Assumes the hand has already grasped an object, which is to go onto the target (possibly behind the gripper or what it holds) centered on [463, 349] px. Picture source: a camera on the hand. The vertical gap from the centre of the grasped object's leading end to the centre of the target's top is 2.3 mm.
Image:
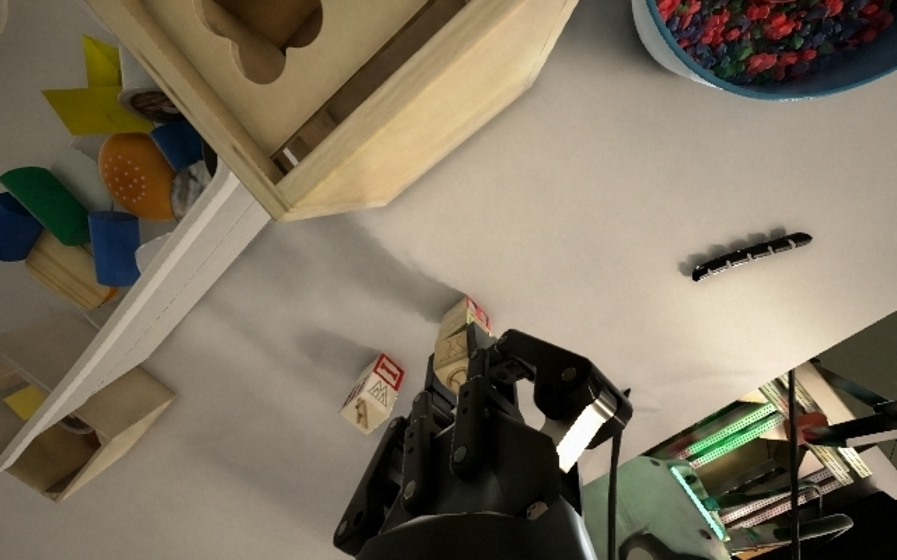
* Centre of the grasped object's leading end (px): (463, 350)
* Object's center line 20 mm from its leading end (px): (465, 368)
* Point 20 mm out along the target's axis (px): (462, 365)
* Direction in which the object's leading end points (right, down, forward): [0.01, -0.34, 0.94]
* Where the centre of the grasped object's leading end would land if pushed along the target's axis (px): (463, 349)
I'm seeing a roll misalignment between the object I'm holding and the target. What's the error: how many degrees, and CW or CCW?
14° CW
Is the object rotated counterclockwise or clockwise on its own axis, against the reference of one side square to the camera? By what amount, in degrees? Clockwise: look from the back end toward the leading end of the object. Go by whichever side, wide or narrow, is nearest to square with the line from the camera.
23 deg counterclockwise
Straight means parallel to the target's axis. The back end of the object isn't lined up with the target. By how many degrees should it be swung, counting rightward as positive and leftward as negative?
-4°
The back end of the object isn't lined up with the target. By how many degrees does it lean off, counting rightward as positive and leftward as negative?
+4°
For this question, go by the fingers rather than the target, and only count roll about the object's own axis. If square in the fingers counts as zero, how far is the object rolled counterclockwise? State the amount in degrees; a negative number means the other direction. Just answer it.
-16
